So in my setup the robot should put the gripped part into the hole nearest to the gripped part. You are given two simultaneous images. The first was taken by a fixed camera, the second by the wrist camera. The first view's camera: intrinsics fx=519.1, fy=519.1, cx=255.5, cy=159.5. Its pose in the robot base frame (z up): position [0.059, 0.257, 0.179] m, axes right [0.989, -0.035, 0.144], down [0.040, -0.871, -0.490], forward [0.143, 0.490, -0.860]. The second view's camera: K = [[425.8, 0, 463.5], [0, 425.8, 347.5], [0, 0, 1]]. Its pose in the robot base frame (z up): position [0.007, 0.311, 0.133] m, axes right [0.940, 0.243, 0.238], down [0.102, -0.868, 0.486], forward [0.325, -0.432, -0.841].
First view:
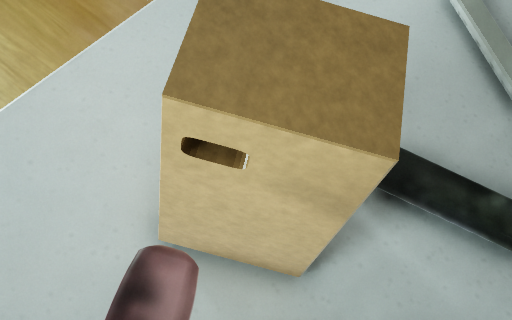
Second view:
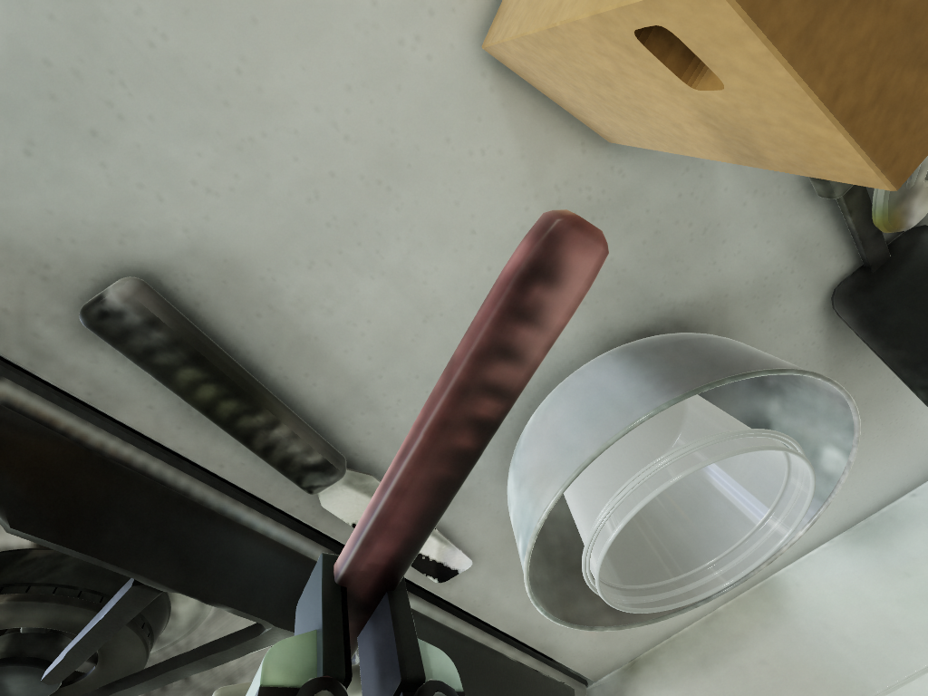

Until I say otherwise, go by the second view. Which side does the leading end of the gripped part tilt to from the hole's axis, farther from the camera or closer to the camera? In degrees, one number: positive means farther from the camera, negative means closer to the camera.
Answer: 0

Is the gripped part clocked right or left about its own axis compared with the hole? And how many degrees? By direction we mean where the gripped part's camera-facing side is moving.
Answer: 1 degree left

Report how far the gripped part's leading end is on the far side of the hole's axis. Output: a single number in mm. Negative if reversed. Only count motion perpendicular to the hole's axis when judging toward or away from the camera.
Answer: -6

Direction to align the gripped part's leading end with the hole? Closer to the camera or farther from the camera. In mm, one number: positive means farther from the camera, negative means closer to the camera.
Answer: 6
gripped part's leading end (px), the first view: [171, 251]
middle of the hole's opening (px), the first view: [215, 153]
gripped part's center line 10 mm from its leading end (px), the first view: [159, 288]
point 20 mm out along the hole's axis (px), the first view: [197, 213]
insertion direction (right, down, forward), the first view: [0.21, -0.83, 0.51]
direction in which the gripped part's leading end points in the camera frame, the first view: [0.21, -0.83, 0.52]
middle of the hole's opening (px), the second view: [679, 60]
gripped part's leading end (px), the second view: [583, 219]
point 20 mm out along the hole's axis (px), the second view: [619, 158]
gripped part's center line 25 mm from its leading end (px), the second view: [522, 319]
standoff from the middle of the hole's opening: 34 mm
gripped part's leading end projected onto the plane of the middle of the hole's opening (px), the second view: [688, 48]
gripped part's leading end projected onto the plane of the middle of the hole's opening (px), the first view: [205, 141]

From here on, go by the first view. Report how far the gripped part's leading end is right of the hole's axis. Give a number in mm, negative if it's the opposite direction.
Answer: -4
